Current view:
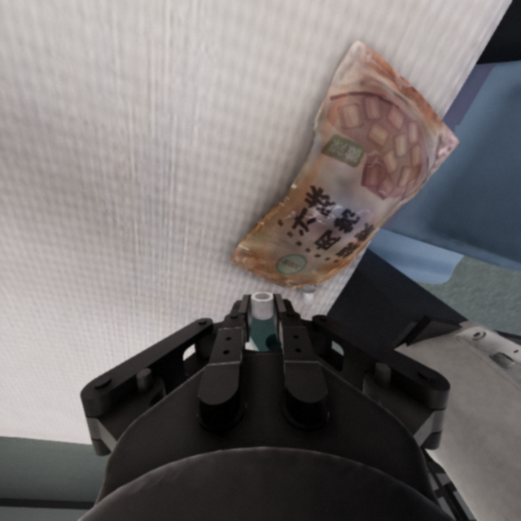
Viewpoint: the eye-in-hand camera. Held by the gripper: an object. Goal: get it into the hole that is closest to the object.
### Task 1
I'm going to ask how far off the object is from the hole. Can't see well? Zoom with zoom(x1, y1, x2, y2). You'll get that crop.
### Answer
zoom(220, 260, 330, 370)
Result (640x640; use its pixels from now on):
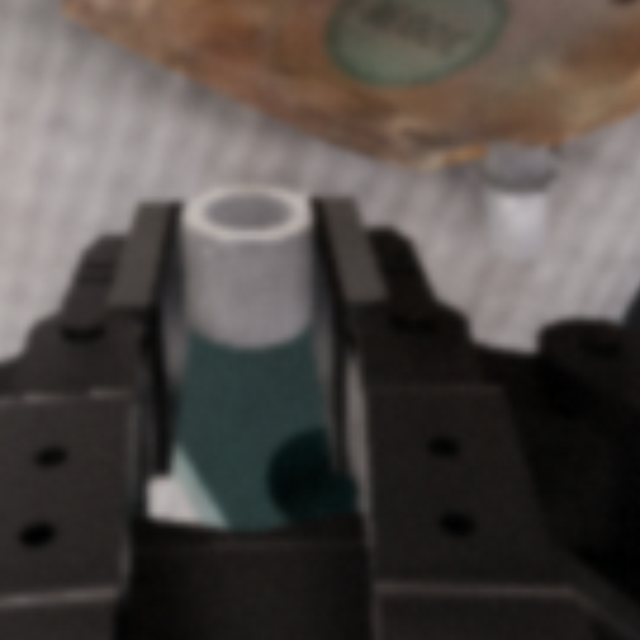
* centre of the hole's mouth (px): (325, 476)
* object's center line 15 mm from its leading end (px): (248, 221)
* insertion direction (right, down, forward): [0.13, 0.88, 0.45]
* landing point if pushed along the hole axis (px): (279, 502)
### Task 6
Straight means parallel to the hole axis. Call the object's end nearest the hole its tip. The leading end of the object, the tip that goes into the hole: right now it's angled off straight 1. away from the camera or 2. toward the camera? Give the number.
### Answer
2
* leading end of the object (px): (248, 315)
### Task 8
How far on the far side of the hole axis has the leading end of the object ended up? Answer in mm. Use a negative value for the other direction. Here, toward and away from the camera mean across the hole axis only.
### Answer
-4
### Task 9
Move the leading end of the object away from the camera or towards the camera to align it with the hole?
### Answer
away
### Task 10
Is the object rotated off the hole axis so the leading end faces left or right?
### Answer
left
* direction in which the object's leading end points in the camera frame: [0.00, 0.98, 0.21]
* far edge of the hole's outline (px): (316, 428)
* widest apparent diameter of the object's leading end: 127 px
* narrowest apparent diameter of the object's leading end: 64 px
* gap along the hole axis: 42 mm
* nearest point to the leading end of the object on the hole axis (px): (300, 290)
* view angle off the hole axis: 38 deg
